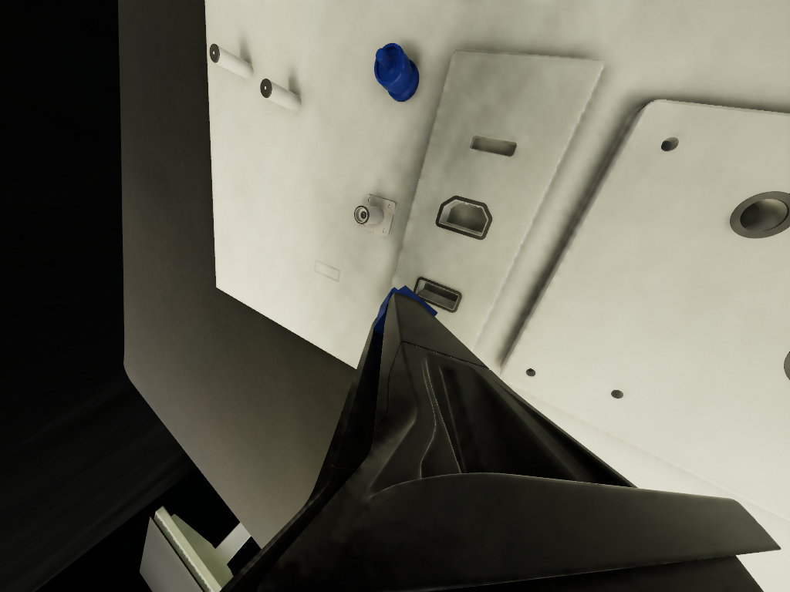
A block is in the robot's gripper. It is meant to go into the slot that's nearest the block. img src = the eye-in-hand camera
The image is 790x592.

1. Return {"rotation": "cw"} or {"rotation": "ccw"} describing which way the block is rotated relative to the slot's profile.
{"rotation": "cw"}

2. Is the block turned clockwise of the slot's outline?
Yes.

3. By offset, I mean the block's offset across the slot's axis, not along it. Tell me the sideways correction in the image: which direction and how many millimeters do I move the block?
Right, 3.4 mm

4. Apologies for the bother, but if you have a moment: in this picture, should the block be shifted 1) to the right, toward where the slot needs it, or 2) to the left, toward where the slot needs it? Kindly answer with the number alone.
1

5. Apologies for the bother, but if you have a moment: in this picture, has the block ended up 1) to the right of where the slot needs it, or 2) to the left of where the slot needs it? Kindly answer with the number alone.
2
